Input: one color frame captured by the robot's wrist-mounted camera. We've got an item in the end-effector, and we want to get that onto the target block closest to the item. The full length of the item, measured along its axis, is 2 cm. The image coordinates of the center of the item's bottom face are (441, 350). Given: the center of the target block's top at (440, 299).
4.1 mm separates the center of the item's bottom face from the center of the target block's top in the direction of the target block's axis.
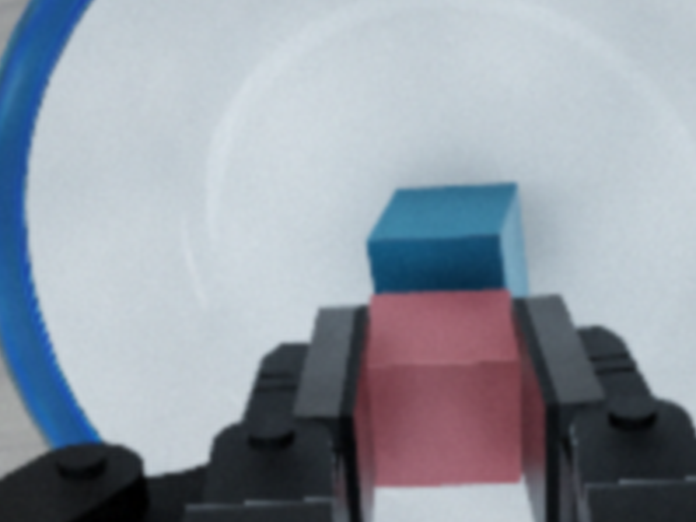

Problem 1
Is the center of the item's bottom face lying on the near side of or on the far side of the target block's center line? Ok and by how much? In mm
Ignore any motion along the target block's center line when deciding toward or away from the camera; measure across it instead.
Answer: 5.6 mm to the far side
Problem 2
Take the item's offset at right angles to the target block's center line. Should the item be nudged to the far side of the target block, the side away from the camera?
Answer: No
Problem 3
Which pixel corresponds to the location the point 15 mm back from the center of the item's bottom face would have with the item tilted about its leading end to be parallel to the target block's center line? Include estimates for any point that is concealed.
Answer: (421, 406)
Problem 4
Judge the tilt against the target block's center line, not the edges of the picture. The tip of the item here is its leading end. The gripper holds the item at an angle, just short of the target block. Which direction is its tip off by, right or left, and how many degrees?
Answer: Left, 11 degrees
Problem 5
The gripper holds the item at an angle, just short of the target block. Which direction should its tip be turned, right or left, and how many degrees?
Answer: Right, 11 degrees
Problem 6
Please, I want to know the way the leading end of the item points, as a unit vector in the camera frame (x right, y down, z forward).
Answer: [-0.01, -0.29, 0.96]
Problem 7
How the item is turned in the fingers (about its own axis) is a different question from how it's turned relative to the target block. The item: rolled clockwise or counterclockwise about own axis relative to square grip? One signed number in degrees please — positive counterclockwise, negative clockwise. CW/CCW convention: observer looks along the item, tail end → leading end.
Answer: -1
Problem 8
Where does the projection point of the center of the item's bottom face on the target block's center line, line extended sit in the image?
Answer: (434, 313)
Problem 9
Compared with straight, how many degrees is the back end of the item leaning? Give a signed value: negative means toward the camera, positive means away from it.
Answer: -5°
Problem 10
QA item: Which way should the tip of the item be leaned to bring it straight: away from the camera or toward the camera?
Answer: The tip should be leaned 5° toward the camera.
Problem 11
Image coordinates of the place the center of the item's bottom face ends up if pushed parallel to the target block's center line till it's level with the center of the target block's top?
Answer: (447, 336)
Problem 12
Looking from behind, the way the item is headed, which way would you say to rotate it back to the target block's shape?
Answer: Counterclockwise.
